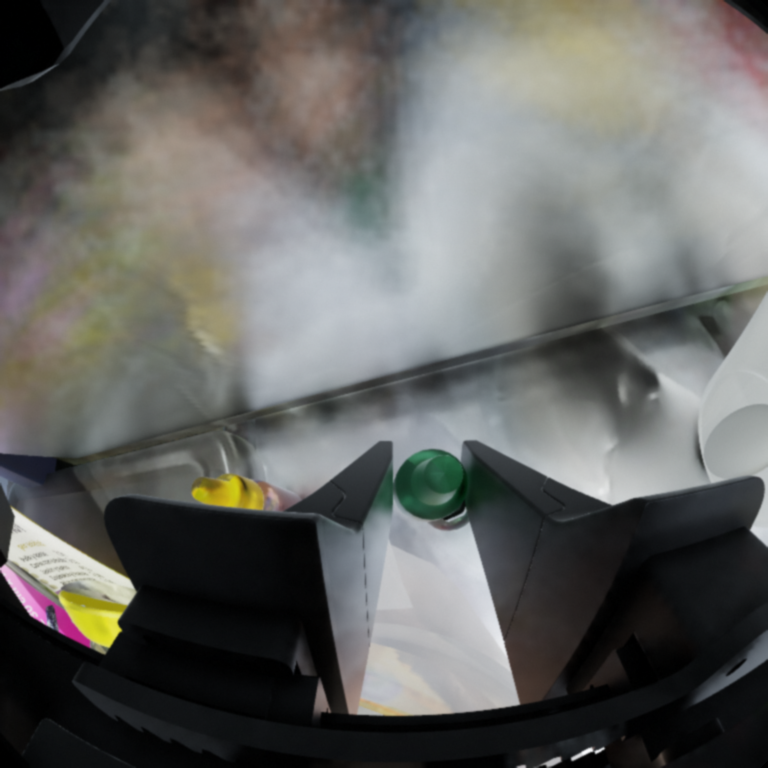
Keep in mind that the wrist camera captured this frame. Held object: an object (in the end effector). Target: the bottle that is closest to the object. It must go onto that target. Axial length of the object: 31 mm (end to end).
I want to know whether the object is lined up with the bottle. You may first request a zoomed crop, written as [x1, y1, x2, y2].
[370, 410, 510, 550]
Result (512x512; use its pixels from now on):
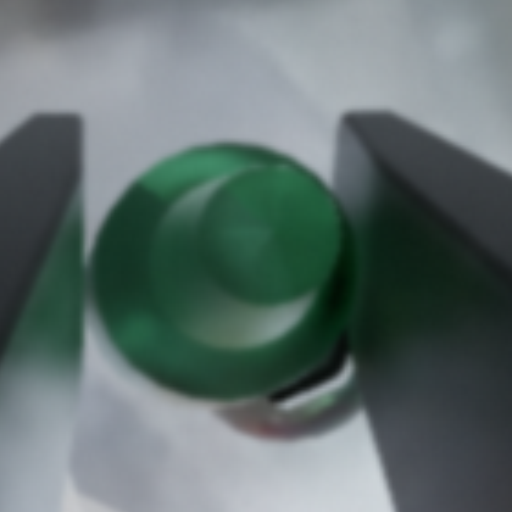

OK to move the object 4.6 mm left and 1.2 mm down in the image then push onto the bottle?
Not yet. That move goes the wrong way. Tilt the object's back end 14° left, pivoting on its lower end. Shift the object 4.6 mm right and 1.2 mm down in the image. Then push it straight on.

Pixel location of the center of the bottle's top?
(275, 315)

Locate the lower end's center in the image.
(205, 289)

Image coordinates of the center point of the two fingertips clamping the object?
(196, 176)

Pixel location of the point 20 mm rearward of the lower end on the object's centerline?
(230, 252)

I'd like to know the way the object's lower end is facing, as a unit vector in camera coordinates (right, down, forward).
[0.02, 0.40, 0.92]

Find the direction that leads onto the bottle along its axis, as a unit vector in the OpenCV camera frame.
[0.26, 0.39, 0.88]

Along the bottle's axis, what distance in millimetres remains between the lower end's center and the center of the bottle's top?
Can't tell exactly when looking along the axis: probably 8 to 21 mm. A side view would help.

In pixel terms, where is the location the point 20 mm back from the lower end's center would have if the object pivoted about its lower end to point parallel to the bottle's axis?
(161, 252)

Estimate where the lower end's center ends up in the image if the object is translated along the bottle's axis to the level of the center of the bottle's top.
(224, 304)

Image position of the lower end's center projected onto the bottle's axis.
(261, 300)

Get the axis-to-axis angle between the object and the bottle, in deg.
14
